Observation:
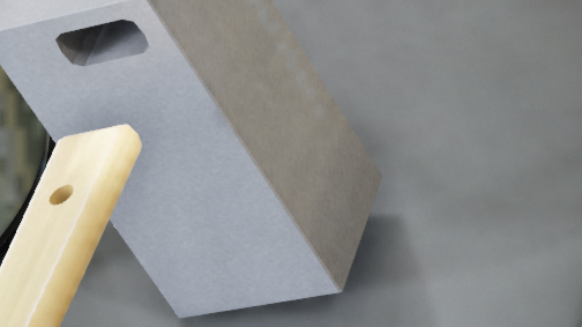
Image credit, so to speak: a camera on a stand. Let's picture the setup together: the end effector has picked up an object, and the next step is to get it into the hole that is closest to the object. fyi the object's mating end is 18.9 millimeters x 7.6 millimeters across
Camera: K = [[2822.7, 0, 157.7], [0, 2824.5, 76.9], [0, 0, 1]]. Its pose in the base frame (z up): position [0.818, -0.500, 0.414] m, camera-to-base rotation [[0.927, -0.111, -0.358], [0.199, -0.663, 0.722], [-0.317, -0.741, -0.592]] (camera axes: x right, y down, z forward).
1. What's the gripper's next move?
Shift the object 8 mm to the left and 11 mm toward the viewer. Then push it straight in.

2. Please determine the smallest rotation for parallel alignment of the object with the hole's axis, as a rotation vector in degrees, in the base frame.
[0, 0, 0]

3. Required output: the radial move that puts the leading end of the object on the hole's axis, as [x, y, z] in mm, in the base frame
[0.1, 0.0, 13.5]

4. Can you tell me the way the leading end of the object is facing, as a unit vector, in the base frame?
[0.11, 0.99, -0.01]

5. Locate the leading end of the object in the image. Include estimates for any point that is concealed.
(102, 138)

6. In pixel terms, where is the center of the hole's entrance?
(102, 43)

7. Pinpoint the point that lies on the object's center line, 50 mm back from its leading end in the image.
(18, 316)

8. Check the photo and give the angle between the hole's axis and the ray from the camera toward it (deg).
47°

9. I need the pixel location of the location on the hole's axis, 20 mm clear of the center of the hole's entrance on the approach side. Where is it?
(71, 109)

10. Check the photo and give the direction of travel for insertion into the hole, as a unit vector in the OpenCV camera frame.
[0.30, -0.67, 0.68]

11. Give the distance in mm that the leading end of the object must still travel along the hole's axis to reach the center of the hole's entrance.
14 mm

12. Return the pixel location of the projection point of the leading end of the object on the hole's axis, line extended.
(80, 89)

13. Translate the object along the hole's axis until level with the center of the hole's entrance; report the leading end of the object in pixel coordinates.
(123, 91)

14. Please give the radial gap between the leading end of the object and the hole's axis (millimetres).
13 mm
